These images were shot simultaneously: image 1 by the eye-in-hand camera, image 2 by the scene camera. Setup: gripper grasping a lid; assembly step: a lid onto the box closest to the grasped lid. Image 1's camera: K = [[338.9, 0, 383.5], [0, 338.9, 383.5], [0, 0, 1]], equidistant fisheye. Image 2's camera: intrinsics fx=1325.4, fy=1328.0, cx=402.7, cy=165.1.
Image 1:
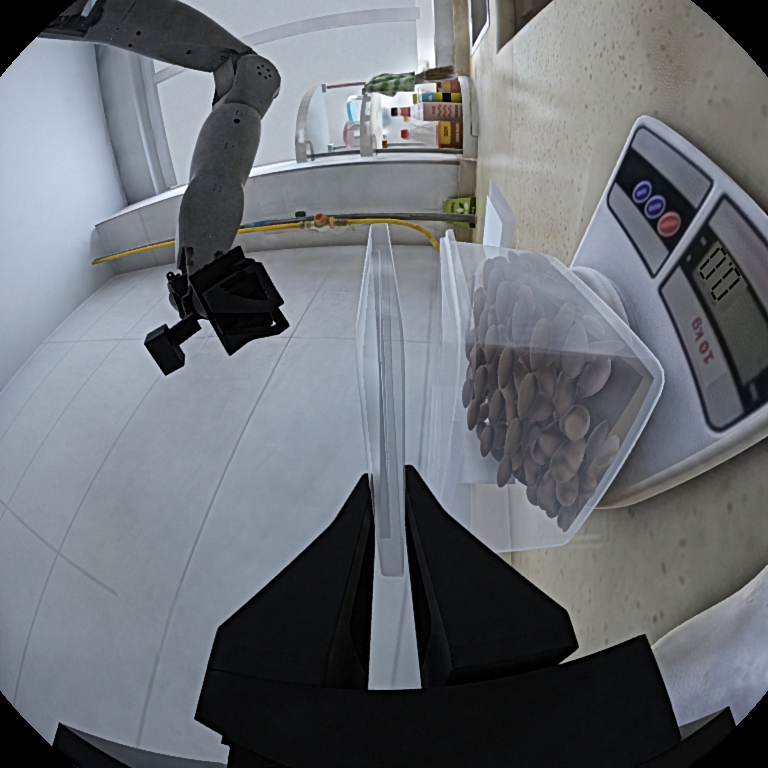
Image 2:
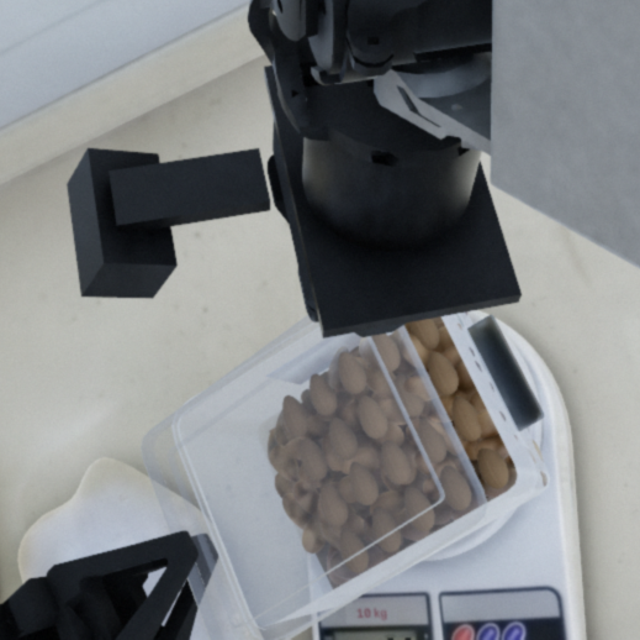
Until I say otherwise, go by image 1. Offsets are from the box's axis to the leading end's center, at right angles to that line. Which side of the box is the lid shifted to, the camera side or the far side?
The camera side, 14.0 mm.

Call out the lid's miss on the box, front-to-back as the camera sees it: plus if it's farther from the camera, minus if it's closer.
-14.0 mm

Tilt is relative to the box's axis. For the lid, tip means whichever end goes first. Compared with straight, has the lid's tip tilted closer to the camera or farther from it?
Farther from the camera.

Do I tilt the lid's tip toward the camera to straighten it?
Yes.

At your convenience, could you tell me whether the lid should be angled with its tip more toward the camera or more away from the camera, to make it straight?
Toward

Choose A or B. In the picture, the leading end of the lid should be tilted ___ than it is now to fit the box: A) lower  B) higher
A

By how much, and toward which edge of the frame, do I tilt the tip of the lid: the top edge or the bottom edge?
6° toward the bottom edge

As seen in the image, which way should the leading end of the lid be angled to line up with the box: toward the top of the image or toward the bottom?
bottom
